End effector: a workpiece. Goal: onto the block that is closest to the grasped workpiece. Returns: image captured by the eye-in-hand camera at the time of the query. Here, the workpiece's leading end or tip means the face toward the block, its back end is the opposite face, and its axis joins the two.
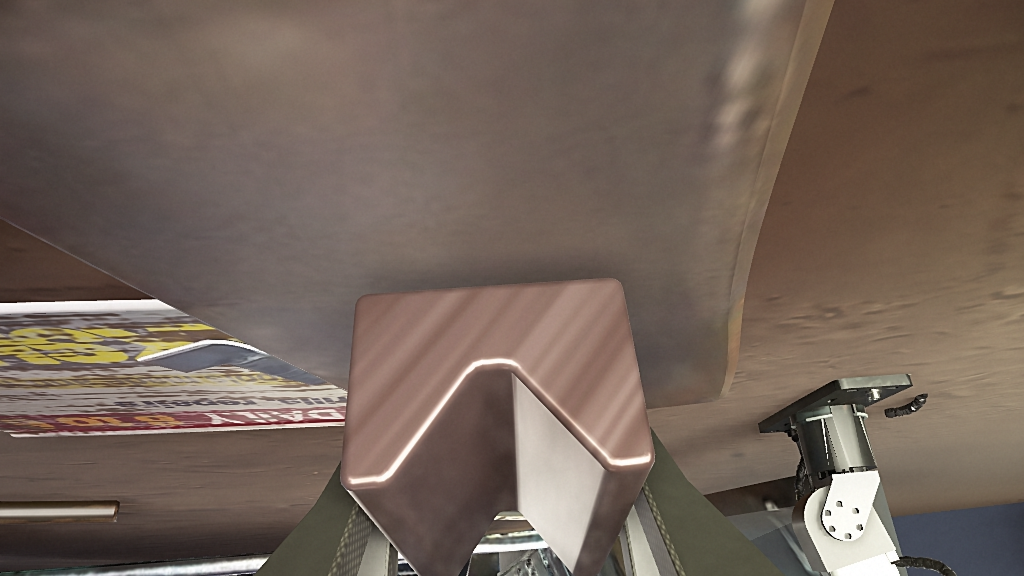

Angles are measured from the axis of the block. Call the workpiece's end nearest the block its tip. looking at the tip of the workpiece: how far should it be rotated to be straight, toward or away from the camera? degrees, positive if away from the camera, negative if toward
-10°

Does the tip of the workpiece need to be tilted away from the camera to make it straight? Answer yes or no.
no

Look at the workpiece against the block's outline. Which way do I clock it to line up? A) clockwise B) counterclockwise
B

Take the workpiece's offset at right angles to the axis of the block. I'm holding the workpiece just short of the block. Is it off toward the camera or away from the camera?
It's off away from the camera.

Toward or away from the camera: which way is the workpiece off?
Away from the camera

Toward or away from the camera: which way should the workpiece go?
Toward the camera

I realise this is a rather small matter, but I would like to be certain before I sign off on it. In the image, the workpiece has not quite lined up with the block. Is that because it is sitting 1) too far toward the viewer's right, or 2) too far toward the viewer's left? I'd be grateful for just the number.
2

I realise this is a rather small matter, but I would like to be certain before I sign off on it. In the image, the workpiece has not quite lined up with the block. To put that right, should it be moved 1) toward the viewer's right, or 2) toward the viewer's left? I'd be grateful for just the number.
1

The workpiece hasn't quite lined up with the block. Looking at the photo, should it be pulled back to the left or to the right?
It should be pulled back to the right.
